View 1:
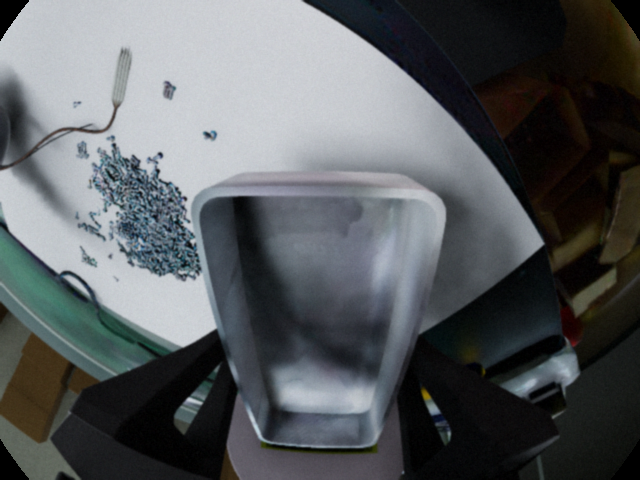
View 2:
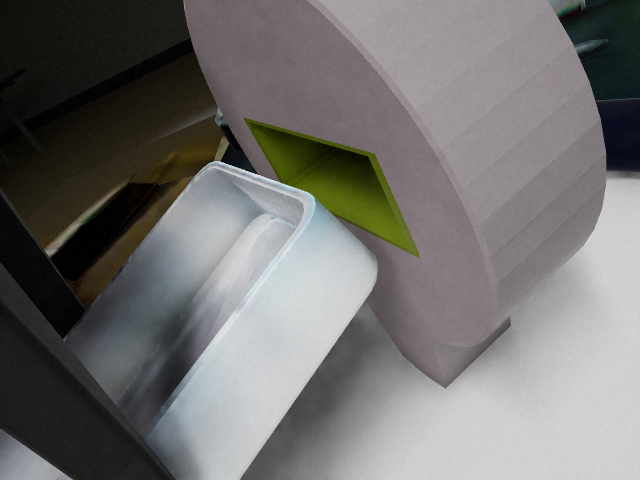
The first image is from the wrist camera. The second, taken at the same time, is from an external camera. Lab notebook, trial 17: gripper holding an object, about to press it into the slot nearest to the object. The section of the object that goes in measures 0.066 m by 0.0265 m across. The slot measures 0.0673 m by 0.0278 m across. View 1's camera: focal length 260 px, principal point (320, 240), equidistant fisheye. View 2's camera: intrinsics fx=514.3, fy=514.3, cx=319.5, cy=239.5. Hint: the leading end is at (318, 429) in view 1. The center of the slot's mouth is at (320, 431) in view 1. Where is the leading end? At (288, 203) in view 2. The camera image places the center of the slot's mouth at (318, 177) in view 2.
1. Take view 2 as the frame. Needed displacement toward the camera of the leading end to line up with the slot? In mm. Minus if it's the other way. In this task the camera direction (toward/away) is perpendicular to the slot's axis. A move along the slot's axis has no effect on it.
-1.8

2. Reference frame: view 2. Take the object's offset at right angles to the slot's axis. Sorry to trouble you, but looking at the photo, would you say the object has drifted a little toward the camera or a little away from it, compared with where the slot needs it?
toward

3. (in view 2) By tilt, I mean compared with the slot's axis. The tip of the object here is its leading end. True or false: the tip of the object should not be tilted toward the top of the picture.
True

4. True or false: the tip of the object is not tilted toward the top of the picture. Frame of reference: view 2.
False

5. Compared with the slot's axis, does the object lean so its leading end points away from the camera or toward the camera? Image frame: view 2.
toward

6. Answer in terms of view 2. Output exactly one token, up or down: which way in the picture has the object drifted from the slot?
down

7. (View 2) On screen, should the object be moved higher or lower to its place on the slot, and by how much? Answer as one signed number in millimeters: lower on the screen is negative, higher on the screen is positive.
+0.9 mm

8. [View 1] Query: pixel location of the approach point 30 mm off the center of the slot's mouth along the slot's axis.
(323, 423)

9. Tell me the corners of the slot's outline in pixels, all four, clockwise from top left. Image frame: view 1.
(271, 408), (371, 413), (372, 451), (265, 446)

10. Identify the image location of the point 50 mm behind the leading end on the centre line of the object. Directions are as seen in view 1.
(318, 384)

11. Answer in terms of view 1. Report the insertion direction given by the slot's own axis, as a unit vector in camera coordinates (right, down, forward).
[-0.05, 0.78, 0.62]

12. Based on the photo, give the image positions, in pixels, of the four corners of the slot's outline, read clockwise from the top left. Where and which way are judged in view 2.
(248, 122), (368, 156), (411, 250), (288, 190)

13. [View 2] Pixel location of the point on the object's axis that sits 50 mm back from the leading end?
(175, 355)

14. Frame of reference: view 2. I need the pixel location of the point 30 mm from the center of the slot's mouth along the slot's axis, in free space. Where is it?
(233, 241)

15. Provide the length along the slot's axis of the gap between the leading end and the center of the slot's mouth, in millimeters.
11.9 mm

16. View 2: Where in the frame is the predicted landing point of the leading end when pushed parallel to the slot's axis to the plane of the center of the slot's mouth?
(321, 178)

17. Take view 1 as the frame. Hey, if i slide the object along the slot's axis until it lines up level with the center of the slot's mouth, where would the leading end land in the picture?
(317, 431)
